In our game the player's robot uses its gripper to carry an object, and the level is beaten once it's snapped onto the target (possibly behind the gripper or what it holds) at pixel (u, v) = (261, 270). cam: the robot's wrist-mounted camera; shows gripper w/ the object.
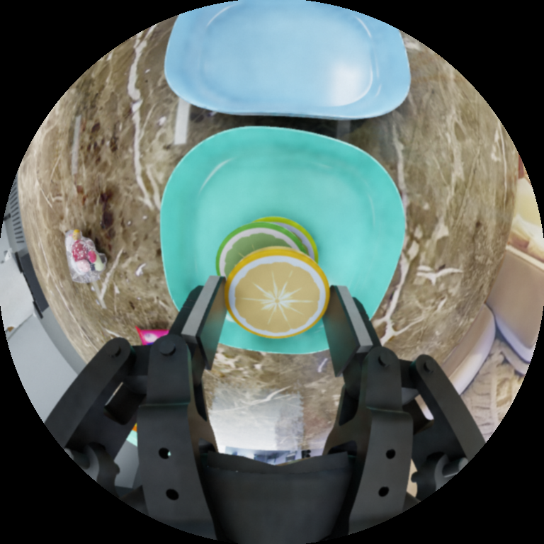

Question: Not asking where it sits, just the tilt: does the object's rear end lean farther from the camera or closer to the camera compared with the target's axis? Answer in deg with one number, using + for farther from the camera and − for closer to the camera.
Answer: -1.0
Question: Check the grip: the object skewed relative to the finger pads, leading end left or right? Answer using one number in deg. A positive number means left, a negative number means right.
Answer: 0.6
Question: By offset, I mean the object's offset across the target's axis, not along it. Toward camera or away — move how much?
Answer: 7 mm toward the camera.
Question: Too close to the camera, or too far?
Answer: Too far.
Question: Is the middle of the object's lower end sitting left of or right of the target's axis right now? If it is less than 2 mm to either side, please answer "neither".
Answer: right
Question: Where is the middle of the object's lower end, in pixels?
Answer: (276, 291)
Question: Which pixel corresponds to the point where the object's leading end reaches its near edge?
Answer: (281, 245)
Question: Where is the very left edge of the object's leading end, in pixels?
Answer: (228, 288)
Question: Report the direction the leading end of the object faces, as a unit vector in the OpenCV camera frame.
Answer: [0.00, -0.44, 0.90]
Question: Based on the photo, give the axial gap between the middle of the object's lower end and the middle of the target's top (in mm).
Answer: 9 mm
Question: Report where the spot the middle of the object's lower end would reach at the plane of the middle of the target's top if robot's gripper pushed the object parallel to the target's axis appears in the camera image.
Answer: (276, 282)
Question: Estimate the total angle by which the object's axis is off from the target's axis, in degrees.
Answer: 1.5°
